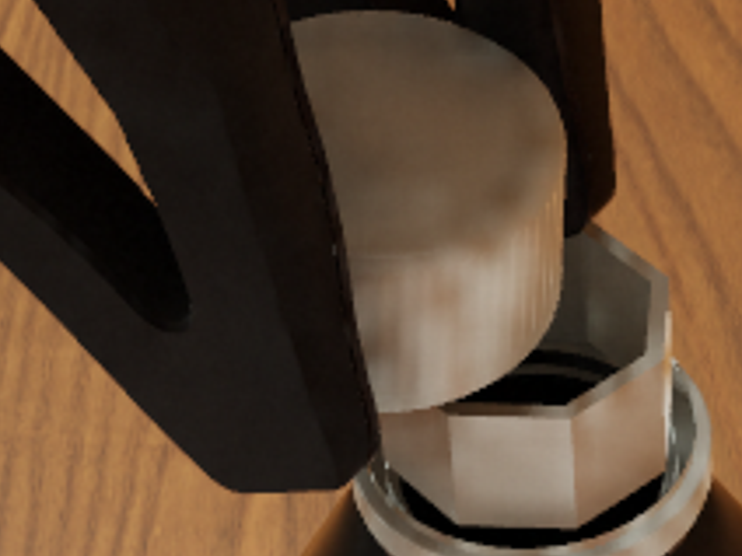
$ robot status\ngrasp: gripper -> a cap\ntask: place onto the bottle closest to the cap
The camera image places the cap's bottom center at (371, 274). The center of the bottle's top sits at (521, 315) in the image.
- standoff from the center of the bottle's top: 3.9 mm
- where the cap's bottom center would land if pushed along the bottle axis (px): (375, 310)
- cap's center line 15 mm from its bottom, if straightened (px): (355, 128)
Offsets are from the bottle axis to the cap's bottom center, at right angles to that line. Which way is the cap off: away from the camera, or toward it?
away
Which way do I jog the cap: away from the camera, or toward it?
toward
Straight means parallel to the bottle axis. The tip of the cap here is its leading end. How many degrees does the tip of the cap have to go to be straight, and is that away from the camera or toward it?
3°, toward the camera
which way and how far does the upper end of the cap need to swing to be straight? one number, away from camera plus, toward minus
+3°
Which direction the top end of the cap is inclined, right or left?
It is inclined to the right.
